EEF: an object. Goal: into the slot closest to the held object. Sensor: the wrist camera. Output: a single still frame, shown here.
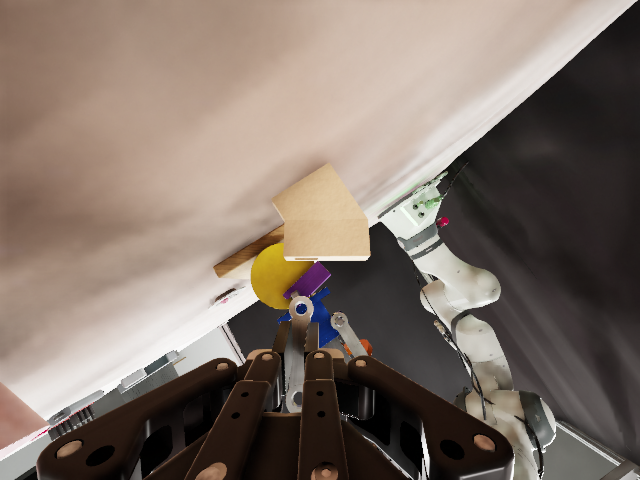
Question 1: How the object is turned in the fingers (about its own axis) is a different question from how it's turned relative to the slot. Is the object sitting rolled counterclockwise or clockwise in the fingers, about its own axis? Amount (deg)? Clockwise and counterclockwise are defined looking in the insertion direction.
0 degrees
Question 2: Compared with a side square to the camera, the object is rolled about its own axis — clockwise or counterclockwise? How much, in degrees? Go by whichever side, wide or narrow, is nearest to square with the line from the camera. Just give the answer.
Counterclockwise, 4 degrees
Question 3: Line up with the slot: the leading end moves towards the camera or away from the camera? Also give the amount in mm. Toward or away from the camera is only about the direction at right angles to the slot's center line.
Unclear from this view: somewhere between 0.0 mm and 14.0 mm away. I'd look again from closer, or from another side.
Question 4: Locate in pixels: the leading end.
x=301, y=296
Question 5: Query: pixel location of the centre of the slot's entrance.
x=306, y=258
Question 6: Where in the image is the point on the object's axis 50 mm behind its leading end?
x=299, y=380
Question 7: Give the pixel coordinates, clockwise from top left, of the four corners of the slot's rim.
x=293, y=257, x=318, y=257, x=318, y=259, x=294, y=260
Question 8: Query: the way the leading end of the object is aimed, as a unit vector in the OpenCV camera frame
[0.00, -0.93, 0.35]
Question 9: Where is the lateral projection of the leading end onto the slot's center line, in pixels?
x=305, y=296
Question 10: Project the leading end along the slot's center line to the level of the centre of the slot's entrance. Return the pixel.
x=302, y=257
